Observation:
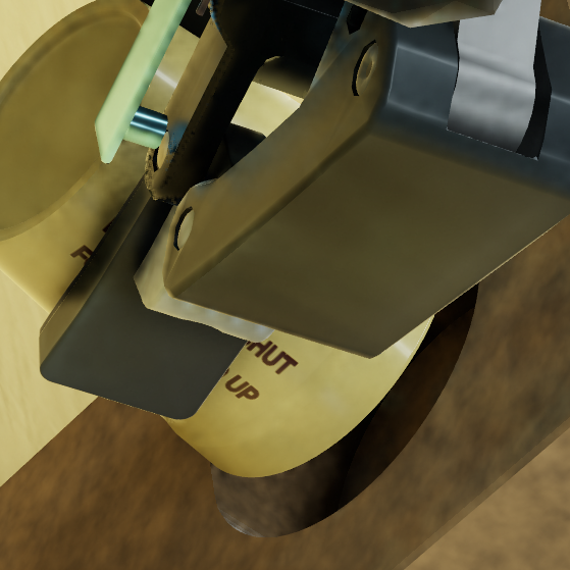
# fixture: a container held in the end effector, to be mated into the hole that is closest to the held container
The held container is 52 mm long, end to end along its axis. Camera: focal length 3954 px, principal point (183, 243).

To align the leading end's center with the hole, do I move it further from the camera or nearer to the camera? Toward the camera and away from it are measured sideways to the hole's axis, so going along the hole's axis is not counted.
Further
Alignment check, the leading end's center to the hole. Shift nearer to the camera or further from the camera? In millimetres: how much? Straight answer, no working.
Further, 3.6 mm
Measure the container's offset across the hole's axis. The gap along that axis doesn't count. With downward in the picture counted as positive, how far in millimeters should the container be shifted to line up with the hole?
+2.9 mm
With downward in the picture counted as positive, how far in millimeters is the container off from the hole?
-2.9 mm
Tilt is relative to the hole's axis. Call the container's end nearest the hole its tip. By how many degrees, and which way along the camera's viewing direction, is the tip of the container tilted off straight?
3° away from the camera
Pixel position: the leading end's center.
(321, 326)
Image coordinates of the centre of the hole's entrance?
(341, 365)
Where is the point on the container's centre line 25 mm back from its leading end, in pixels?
(191, 231)
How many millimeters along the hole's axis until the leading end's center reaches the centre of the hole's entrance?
8.0 mm
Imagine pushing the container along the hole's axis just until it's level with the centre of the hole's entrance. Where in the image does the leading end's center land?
(364, 354)
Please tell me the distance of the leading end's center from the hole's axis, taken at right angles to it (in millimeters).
4.6 mm
